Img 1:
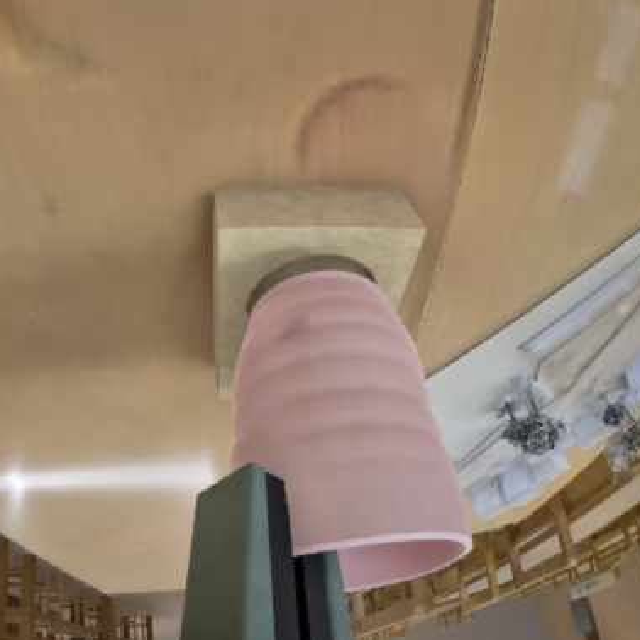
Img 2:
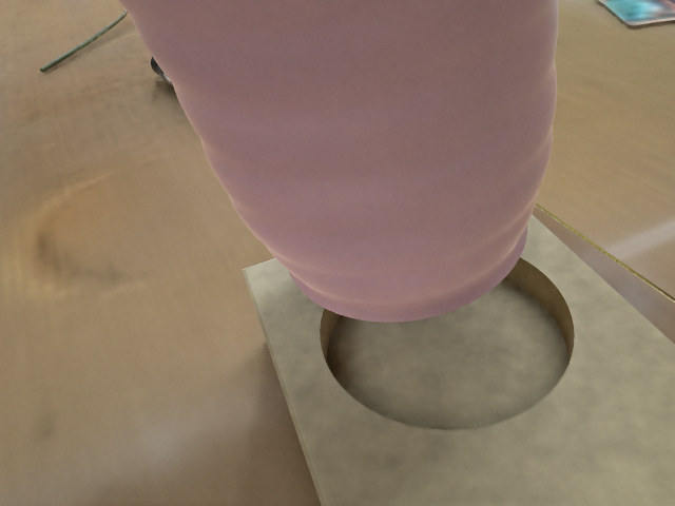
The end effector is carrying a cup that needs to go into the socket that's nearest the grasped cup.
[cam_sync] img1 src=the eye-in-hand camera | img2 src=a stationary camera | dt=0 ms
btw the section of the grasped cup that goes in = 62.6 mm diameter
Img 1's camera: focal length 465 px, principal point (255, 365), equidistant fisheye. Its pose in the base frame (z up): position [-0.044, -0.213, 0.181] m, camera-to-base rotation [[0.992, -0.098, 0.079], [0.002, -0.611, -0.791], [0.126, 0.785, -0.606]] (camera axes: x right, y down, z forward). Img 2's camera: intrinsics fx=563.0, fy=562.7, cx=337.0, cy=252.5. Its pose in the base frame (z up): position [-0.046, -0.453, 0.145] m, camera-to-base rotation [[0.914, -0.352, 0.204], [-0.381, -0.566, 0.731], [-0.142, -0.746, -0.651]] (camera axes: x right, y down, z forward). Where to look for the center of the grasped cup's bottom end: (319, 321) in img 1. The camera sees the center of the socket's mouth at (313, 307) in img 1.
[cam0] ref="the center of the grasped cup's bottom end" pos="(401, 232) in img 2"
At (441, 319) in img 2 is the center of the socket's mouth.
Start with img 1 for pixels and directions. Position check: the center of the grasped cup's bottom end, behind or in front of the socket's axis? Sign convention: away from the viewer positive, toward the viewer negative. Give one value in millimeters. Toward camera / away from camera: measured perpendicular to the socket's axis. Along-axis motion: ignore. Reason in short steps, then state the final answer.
Img 1: leading end at (319, 321), socket at (313, 307)
Img 2: leading end at (401, 232), socket at (441, 319)
Let g be the gap along the axis, d the offset away from img 1's camera, and s the offset to the right in img 1
s ≈ 1.0 mm
In img 1 it looks 6.3 mm out along the axis: 0.73 g + 0.68 d = 6.3
In img 2 it looks 21.6 mm out along the axis: 0.66 g - 0.52 d + 0.54 s = 21.6
Solving: g = 21.2 mm, d = -13.5 mm
Answer: -13.5
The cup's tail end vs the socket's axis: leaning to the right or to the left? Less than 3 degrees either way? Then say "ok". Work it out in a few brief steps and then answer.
Leading end at (319, 321)
50 mm back along its center line: (338, 427)
If it were straight, that would be at (349, 425)
The difference has a component of 10.7 px to the left
At about 2.83 px/mm, that's 10.7 / 2.83 = 3.8 mm
Its tail end leans asin(3.8 / 50) = 4° that way, so its leading end points to the right
Answer: Left
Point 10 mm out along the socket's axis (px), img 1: (317, 323)
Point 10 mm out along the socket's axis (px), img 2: (440, 292)
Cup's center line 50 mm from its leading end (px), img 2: (368, 40)
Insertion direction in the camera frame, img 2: [0.14, 0.75, 0.65]
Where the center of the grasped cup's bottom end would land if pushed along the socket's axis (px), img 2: (407, 291)
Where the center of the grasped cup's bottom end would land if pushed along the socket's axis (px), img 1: (309, 287)
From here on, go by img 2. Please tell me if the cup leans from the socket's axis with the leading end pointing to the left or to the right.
Right
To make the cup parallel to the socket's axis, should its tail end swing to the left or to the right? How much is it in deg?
Right, 4 degrees
